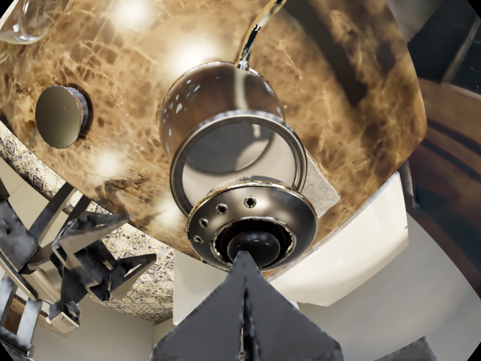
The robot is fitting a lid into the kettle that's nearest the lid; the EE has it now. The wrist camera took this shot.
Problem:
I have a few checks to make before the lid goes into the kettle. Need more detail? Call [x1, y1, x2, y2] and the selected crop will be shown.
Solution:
[100, 80, 340, 320]
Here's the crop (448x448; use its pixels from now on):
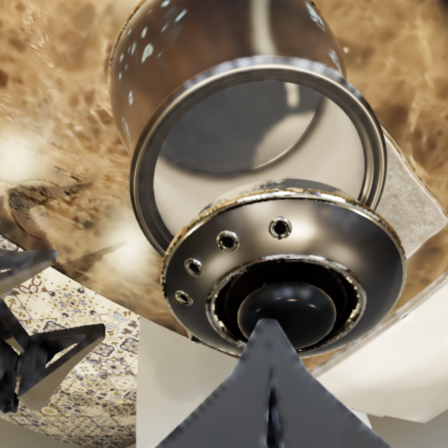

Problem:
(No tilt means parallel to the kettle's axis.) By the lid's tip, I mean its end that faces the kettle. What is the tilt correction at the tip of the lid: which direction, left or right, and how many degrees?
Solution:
Left, 10°

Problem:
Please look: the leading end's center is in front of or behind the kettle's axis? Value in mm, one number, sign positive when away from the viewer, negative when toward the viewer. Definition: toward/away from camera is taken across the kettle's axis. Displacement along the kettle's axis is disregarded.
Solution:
21.3

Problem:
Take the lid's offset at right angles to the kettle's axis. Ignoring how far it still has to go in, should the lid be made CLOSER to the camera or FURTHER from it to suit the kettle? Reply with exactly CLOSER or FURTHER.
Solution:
CLOSER

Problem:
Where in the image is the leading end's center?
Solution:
x=283, y=263

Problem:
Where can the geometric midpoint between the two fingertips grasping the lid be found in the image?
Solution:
x=267, y=333

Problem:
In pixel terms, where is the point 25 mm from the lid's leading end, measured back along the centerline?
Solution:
x=287, y=321

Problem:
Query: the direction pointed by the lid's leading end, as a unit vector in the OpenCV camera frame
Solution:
[-0.01, -0.54, 0.84]

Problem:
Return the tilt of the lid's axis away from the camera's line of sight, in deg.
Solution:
45°

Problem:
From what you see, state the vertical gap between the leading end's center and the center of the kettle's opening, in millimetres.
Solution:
12.2 mm

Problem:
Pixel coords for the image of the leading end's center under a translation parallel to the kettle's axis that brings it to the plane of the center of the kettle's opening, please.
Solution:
x=275, y=241

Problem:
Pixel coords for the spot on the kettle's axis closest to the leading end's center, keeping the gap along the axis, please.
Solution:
x=273, y=215

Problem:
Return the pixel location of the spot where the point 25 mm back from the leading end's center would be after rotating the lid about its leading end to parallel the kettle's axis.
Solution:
x=301, y=318
